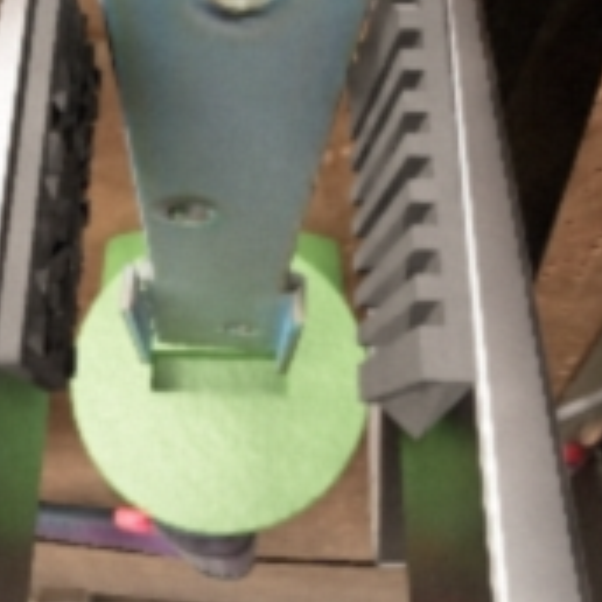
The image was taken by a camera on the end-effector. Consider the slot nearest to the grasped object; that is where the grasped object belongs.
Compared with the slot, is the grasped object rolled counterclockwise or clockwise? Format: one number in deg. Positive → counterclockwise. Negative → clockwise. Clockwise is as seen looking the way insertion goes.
-3
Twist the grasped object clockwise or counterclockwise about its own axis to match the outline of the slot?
counterclockwise
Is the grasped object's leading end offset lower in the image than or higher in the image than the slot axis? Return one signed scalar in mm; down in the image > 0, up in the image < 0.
-0.1
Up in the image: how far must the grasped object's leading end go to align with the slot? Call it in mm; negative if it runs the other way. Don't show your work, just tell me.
-0.1
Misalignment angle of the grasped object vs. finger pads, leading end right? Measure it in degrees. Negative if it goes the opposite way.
1
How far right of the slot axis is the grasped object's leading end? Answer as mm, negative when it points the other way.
-0.6
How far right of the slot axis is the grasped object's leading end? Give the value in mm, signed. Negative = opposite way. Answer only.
-0.6
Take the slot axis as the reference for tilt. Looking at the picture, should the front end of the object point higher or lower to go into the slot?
higher
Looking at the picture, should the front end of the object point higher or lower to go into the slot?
higher
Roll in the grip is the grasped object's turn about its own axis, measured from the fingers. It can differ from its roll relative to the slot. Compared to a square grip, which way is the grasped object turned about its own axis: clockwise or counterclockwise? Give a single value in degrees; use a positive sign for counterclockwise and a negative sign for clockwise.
-2
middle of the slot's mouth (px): (218, 371)
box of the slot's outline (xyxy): [150, 349, 287, 394]
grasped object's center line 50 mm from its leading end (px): (216, 298)
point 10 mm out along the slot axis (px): (218, 366)
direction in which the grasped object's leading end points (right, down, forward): [0.03, 0.41, 0.91]
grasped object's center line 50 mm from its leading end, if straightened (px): (211, 307)
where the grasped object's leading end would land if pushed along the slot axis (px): (217, 371)
